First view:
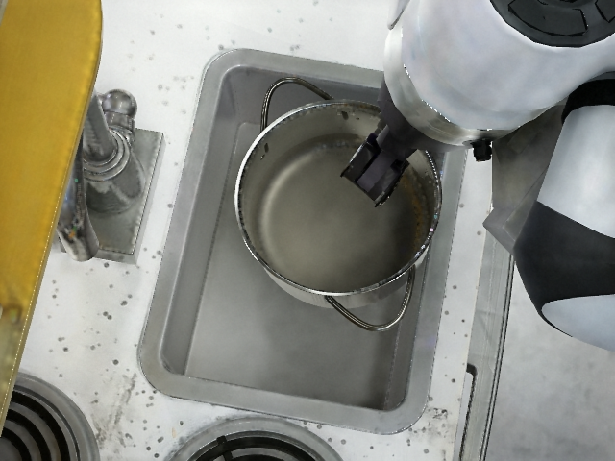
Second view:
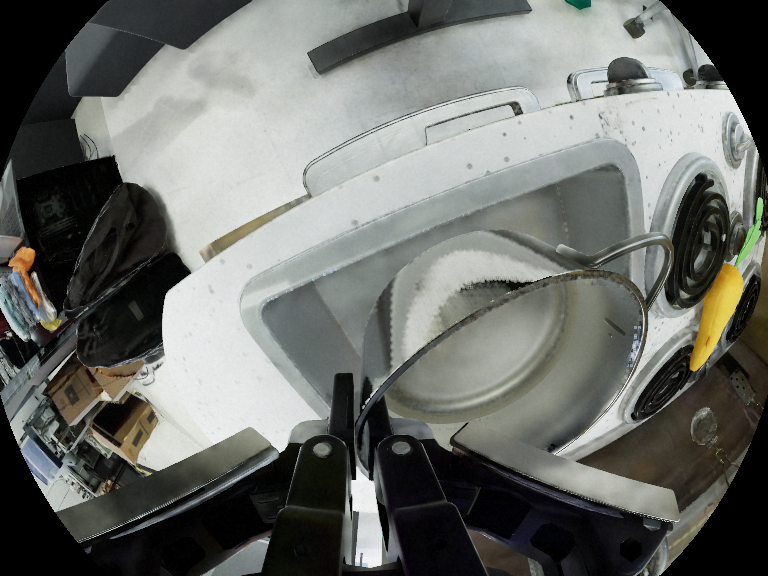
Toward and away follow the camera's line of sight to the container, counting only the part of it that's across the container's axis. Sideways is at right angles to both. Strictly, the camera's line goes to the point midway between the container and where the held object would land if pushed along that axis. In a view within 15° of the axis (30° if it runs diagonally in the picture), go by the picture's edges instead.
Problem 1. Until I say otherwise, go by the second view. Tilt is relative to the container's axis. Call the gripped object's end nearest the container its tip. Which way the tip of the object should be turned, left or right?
It should be turned to the right.
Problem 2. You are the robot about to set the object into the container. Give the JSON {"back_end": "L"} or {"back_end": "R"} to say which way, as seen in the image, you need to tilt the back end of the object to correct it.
{"back_end": "L"}
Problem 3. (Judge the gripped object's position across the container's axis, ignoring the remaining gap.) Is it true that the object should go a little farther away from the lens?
Yes
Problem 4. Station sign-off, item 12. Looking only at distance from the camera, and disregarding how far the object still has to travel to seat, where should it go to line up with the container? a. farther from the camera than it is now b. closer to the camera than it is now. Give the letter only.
a
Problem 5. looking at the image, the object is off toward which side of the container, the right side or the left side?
the left side
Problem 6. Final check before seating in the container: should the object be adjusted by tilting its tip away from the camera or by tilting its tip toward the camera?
It should be adjusted by tilting its tip 4° away from the camera.
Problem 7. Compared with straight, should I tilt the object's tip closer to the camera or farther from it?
Farther from the camera.
